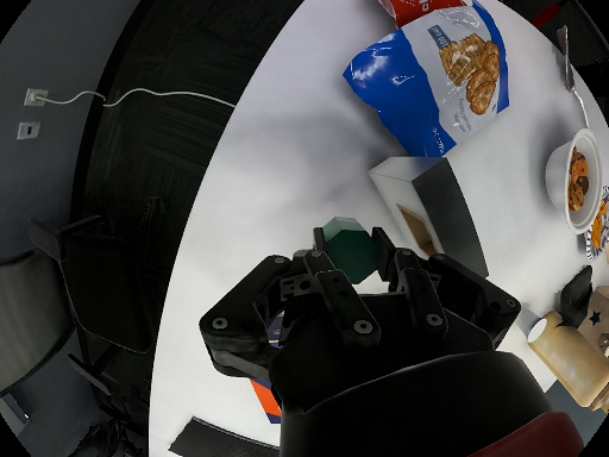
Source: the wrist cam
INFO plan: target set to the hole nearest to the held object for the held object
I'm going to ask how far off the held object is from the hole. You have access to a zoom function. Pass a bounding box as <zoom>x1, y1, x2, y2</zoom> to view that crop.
<zoom>260, 70, 510, 320</zoom>
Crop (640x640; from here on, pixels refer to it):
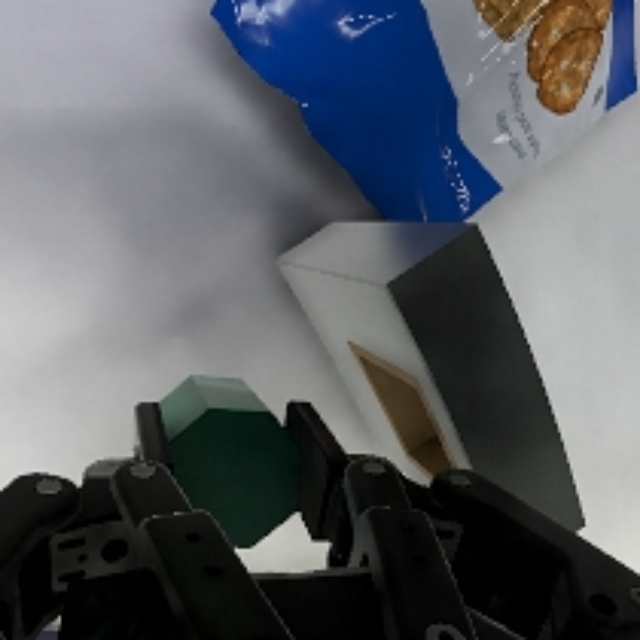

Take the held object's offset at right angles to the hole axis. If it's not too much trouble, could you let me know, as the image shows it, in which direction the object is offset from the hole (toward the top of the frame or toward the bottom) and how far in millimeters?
Toward the top of the frame, 25.5 mm

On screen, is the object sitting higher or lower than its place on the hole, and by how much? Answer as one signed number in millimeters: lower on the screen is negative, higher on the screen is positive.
+25.5 mm

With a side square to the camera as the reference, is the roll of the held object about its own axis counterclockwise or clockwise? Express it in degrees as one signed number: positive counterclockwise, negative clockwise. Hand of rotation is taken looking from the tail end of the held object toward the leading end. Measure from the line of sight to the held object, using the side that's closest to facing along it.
-21

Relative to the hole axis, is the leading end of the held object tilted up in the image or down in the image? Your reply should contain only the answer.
Up

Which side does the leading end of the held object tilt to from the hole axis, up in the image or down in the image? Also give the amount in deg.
Up, 7°

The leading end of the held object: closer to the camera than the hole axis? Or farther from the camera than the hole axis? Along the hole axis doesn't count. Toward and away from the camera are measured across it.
Closer
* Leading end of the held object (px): (271, 413)
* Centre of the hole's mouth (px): (411, 426)
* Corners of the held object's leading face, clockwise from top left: (237, 374), (268, 407), (311, 461), (273, 418)
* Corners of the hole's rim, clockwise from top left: (357, 353), (415, 388), (469, 507), (408, 454)
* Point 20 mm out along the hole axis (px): (359, 461)
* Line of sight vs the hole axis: 78°
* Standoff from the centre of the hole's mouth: 36.0 mm
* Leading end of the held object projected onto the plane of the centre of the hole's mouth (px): (378, 343)
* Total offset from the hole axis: 33.4 mm
